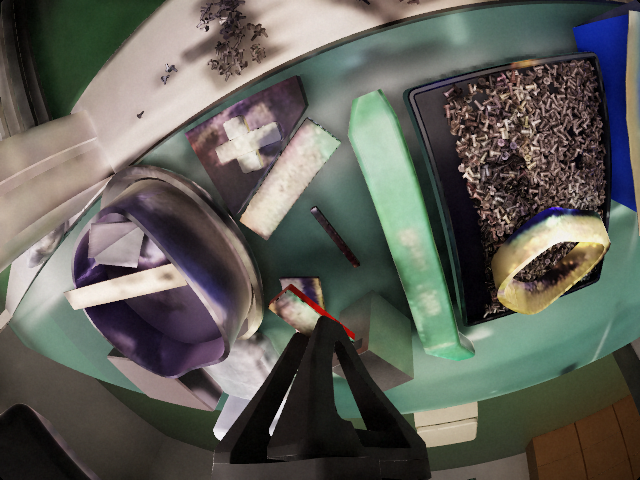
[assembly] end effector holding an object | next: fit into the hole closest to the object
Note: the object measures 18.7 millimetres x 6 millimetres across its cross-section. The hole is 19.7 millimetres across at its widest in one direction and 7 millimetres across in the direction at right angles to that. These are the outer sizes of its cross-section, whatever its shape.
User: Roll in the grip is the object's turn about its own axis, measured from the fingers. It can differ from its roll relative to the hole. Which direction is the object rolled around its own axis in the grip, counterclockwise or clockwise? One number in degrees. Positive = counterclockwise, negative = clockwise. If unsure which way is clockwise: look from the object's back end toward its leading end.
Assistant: 0

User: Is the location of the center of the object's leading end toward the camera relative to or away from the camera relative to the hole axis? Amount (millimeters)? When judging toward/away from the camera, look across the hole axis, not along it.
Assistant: 1.7 mm away

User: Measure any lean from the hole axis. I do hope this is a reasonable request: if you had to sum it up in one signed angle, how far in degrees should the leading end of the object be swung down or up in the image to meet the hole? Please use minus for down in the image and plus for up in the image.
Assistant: +2°

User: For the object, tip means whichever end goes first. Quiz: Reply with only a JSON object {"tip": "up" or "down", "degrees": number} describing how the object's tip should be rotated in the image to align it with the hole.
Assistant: {"tip": "up", "degrees": 2}

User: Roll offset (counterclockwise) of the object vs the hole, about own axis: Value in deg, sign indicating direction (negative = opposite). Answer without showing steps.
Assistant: 3

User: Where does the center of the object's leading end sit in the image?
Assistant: x=343, y=344

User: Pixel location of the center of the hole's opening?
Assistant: x=349, y=349

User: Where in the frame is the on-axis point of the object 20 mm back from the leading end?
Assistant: x=317, y=325

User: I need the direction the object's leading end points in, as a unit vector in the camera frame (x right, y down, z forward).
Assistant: [0.73, 0.65, 0.21]

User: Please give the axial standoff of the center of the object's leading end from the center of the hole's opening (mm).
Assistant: 4.1

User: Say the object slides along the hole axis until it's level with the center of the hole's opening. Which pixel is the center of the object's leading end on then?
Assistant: x=348, y=348

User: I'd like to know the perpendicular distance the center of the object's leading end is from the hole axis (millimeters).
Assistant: 1.7
